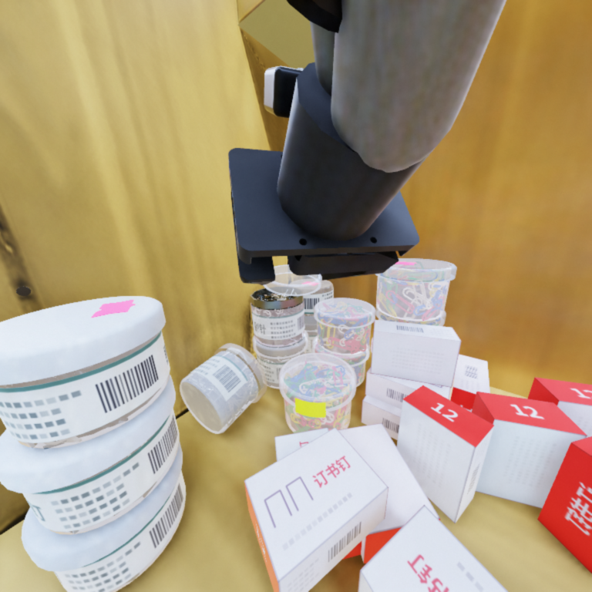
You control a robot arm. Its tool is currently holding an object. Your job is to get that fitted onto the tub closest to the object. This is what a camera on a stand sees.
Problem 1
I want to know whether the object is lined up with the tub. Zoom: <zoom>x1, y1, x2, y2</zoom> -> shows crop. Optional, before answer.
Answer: <zoom>220, 210, 370, 360</zoom>
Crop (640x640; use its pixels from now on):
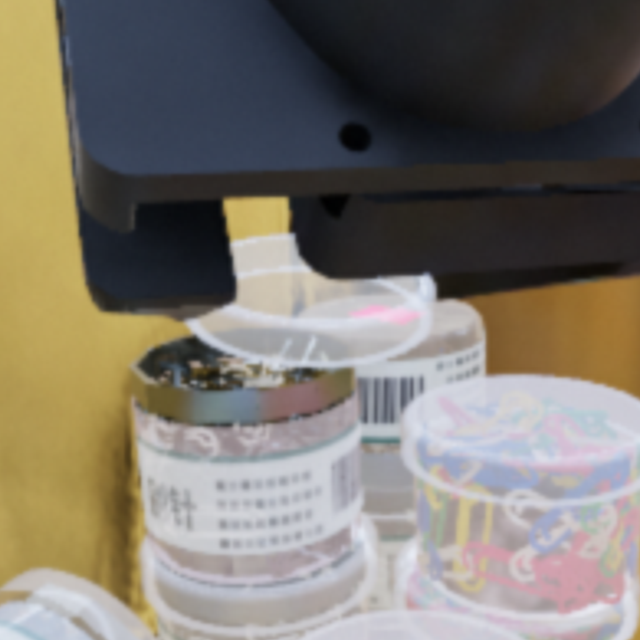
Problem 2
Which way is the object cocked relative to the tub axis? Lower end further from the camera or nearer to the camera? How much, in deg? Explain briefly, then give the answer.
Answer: If it were straight, the object would be seen about 76° from end-on
It's seen about 66° from end-on
Its rear end leans 76 - 66 = 10° nearer to the camera, so its lower end points further from the camera
Answer: 10 deg further
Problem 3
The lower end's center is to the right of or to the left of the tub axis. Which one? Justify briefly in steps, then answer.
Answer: Lower end at (308, 311), tub at (243, 356)
Gap along the axis ≈ 7.7 mm
Pushed straight on, it lands at (309, 344)
Its miss has a component of 66.5 px to the right
Scale that way ≈ 4.49 px/mm
Offset = 66.5 / 4.49 = 14.8 mm
Answer: right
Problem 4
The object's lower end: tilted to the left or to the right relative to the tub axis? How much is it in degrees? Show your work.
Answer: Lower end at (308, 311)
10 mm back along its center line: (310, 269)
If it were straight, that would be at (306, 267)
The difference has a component of 3.1 px to the right
At about 4.54 px/mm, that's 3.1 / 4.54 = 0.7 mm
Its rear end leans asin(0.7 / 10) = 4° that way, so its lower end points to the left
Answer: 4 deg left
